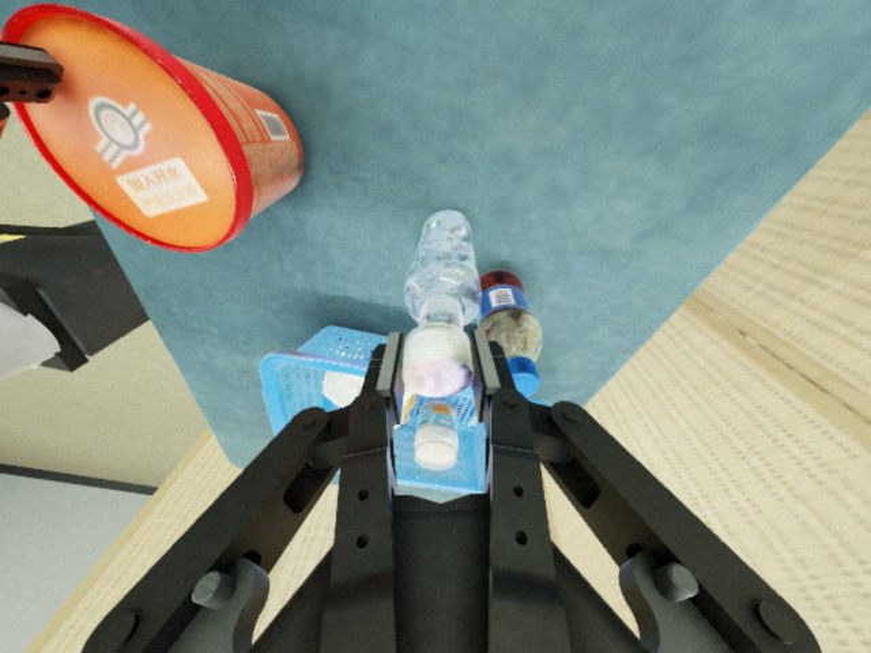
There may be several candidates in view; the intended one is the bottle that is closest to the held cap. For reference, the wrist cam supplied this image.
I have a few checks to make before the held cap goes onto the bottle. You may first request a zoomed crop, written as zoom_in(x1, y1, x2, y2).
zoom_in(360, 240, 500, 380)
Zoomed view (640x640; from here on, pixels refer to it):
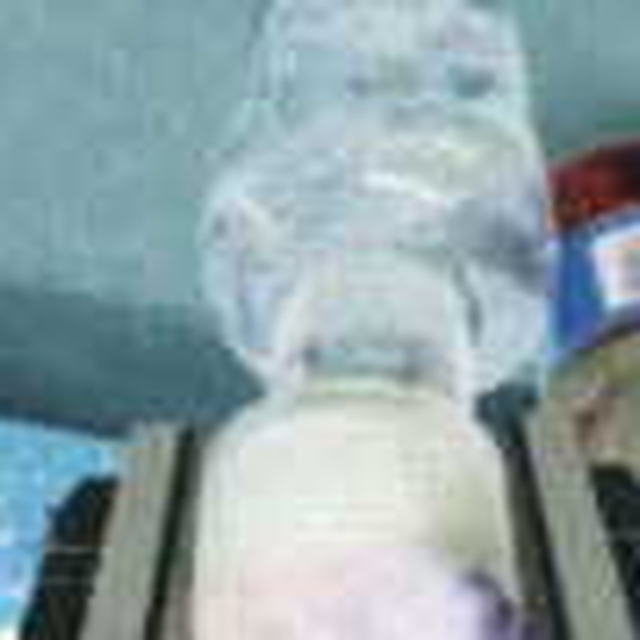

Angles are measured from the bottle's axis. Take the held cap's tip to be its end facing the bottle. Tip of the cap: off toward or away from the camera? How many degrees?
Toward, 7°

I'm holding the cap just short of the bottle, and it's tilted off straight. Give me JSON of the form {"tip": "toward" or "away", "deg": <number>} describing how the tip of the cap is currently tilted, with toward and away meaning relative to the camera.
{"tip": "toward", "deg": 7}

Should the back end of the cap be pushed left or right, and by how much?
Left, 5°

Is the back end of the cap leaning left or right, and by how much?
Right, 5°

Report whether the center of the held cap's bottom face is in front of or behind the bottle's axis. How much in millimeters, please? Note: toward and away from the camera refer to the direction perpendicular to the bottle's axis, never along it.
8.5 mm in front

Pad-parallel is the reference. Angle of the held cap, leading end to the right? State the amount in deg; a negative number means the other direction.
0
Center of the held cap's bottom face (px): (352, 485)
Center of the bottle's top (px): (368, 403)
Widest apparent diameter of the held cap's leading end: 303 px
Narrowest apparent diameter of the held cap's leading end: 198 px
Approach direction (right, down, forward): [0.06, -0.60, 0.80]
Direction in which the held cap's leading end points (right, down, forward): [-0.02, -0.70, 0.71]
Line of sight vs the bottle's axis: 37 deg
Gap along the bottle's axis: 25.9 mm
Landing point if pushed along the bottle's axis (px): (363, 349)
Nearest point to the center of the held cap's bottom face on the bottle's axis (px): (358, 543)
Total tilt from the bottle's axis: 9 deg
